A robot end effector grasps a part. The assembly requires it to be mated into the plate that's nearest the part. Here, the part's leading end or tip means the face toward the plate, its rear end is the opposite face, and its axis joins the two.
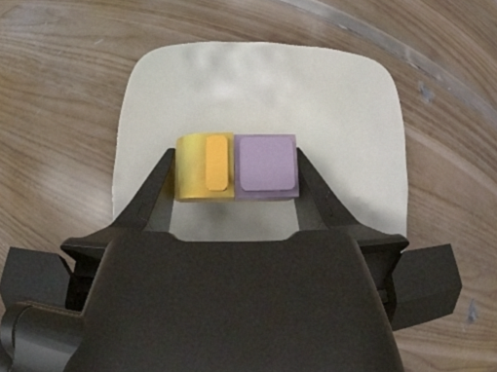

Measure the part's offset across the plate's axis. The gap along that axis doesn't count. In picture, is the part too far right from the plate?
No
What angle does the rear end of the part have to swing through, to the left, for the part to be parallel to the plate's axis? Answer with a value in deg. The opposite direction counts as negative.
-1
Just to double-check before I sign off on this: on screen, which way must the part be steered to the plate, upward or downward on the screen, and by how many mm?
Downward, 6.4 mm
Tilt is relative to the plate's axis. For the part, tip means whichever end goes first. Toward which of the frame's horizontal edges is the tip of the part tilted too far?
Toward the bottom edge
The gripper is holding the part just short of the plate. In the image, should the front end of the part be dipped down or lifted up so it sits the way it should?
up
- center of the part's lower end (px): (233, 175)
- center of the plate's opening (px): (270, 187)
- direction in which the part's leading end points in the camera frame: [0.03, 0.16, 0.99]
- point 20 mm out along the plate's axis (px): (276, 185)
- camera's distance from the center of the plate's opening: 17.9 cm
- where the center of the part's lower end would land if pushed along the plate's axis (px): (233, 177)
